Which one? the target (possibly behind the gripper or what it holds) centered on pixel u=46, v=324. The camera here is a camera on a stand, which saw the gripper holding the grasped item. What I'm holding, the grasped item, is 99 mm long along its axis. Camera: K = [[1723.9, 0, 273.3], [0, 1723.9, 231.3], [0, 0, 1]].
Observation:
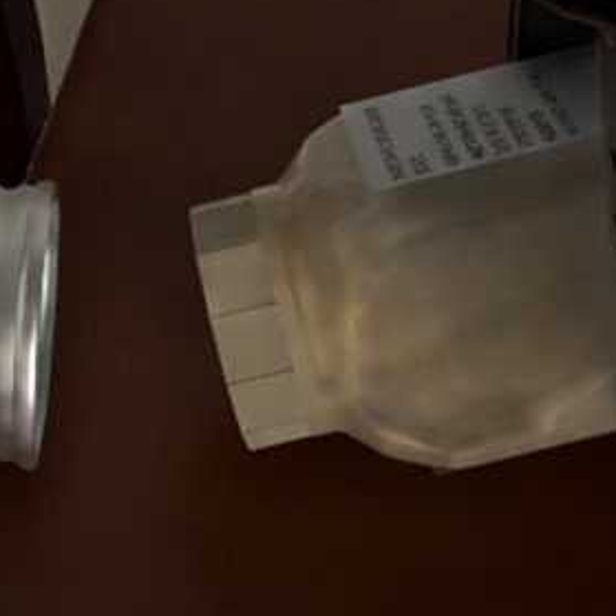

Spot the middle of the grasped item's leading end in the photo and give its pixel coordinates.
(219, 328)
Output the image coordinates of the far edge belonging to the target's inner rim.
(52, 324)
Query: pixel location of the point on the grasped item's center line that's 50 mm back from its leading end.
(565, 241)
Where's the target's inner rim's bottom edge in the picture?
(37, 451)
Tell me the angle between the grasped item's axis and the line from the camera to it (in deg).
86.7 degrees
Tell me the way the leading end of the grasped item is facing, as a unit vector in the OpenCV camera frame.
[-0.97, 0.24, 0.01]
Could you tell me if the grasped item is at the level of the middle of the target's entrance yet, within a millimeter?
no
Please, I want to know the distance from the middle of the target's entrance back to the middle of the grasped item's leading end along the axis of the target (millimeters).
24.5 mm
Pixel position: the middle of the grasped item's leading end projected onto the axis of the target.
(218, 335)
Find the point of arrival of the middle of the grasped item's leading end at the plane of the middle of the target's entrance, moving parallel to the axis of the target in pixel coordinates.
(45, 316)
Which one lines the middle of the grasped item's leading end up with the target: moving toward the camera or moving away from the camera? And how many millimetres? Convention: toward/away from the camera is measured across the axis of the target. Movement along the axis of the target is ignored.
Hard to tell from this view: somewhere between 0.0 mm and 23.0 mm away. A closer look or another angle would help.
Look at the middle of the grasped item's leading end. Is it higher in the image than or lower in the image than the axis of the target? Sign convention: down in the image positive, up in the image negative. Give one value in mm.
-1.1
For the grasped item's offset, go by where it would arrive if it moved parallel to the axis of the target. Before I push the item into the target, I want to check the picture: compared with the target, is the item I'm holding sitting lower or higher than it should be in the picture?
higher
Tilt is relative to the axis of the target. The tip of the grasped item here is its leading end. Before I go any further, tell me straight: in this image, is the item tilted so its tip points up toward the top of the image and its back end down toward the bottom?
No
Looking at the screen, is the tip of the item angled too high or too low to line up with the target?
Too low
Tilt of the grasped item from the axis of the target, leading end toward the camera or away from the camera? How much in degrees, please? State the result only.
away, 6.0 degrees
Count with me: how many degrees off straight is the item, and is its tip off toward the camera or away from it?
6.0 degrees, away from the camera.
